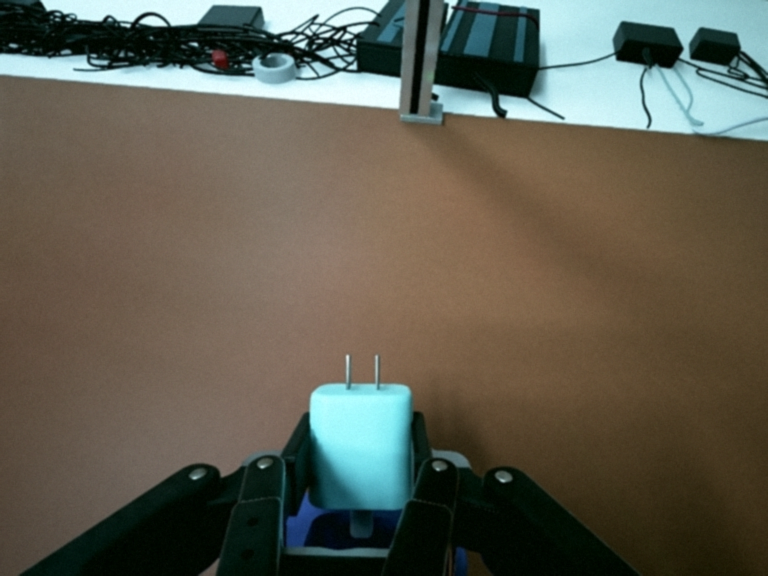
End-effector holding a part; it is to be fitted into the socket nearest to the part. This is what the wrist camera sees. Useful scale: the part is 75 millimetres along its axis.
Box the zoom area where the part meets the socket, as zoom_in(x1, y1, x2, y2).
zoom_in(200, 276, 500, 576)
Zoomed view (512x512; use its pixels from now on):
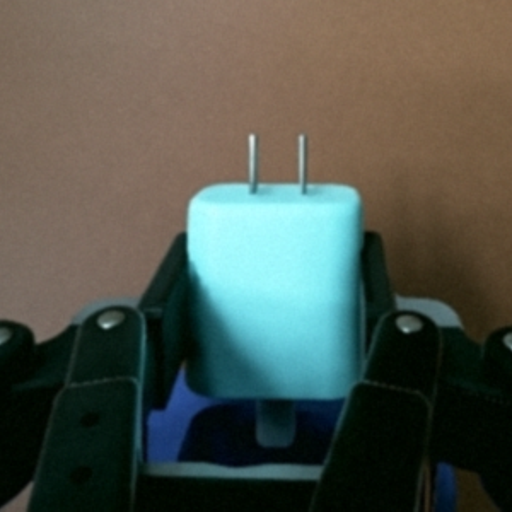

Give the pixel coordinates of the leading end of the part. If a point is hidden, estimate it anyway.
(275, 443)

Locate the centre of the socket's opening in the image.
(274, 446)

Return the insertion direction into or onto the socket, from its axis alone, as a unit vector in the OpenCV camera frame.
[-0.09, 0.99, -0.06]

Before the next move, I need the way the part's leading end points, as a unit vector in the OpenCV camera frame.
[-0.01, 0.99, -0.11]

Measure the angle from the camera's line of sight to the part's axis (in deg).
61

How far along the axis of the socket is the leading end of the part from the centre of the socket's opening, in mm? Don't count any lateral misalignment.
1 mm

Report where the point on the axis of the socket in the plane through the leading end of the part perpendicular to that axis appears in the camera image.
(274, 444)

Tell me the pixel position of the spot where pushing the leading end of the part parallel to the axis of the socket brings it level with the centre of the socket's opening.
(275, 445)

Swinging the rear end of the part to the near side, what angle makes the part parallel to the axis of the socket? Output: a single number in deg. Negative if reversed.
3

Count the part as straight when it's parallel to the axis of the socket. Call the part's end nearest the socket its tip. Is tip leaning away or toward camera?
toward

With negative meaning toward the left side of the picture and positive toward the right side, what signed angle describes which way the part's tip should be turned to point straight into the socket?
-5°

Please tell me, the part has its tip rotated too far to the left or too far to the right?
Too far to the right.

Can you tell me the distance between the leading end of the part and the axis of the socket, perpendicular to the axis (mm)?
0
